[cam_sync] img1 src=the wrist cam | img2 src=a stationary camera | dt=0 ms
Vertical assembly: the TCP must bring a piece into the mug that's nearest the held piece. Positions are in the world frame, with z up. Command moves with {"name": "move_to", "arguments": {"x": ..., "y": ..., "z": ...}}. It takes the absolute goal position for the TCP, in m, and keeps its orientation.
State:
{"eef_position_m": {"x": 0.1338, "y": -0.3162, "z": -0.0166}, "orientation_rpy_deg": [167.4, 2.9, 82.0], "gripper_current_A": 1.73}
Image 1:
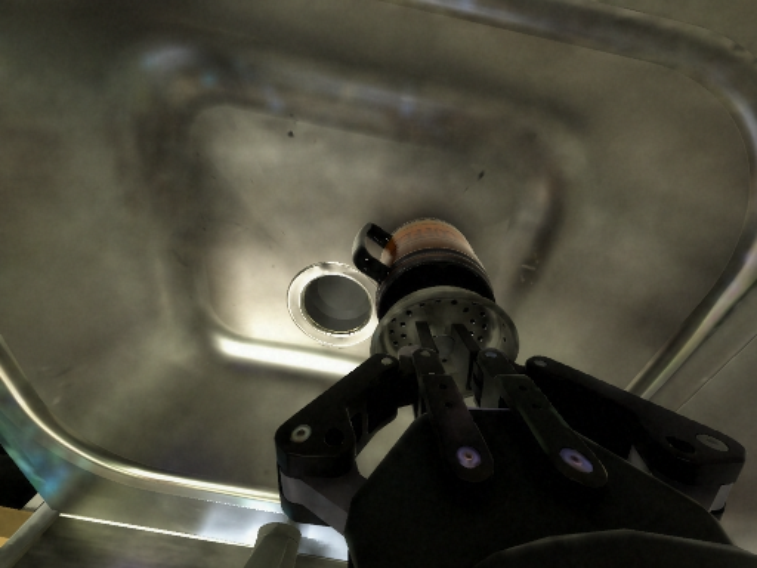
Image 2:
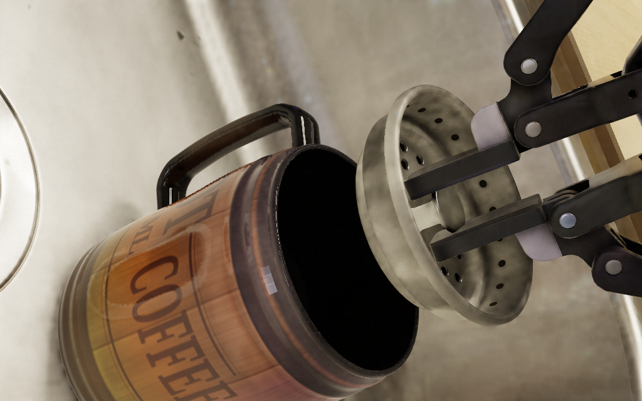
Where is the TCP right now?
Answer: {"x": 0.1338, "y": -0.3162, "z": -0.0166}
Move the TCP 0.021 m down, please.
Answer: {"name": "move_to", "arguments": {"x": 0.1338, "y": -0.3162, "z": -0.0376}}
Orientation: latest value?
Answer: [167.4, 2.9, 82.0]
